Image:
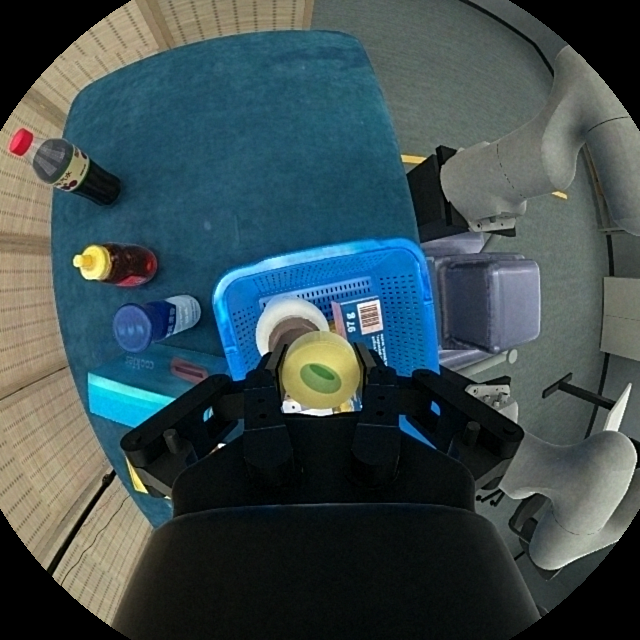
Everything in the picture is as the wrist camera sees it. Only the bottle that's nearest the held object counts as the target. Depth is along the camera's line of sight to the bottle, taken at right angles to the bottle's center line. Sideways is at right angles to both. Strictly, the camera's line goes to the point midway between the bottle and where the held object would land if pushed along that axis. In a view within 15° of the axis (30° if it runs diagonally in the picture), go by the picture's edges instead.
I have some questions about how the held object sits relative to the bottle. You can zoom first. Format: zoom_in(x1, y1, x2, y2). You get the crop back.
zoom_in(230, 260, 380, 410)
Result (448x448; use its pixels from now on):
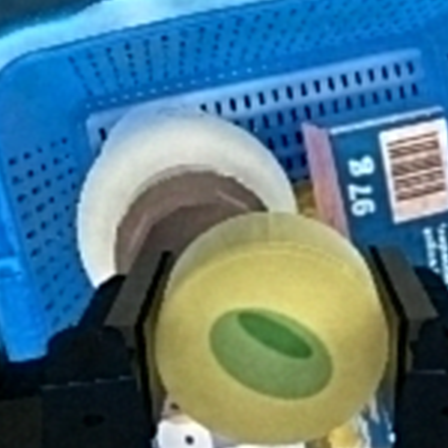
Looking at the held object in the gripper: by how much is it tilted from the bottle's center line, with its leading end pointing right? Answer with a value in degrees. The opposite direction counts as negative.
12
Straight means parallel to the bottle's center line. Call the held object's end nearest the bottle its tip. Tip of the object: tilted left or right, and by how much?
Right by 12°
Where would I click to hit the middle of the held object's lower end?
x=270, y=309
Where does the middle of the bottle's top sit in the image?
x=204, y=270
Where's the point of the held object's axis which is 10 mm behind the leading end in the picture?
x=271, y=333
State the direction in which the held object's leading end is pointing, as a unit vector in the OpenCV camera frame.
[-0.01, -0.28, 0.96]
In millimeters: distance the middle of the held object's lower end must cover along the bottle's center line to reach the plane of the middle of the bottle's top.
Hard to tell at this size: probably 23 to 41 mm. A closer look would help.
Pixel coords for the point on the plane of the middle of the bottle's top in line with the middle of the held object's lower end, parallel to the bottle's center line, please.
x=246, y=268
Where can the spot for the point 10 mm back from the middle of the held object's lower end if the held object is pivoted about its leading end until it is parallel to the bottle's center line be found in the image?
x=280, y=325
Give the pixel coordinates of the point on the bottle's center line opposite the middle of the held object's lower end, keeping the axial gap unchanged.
x=219, y=312
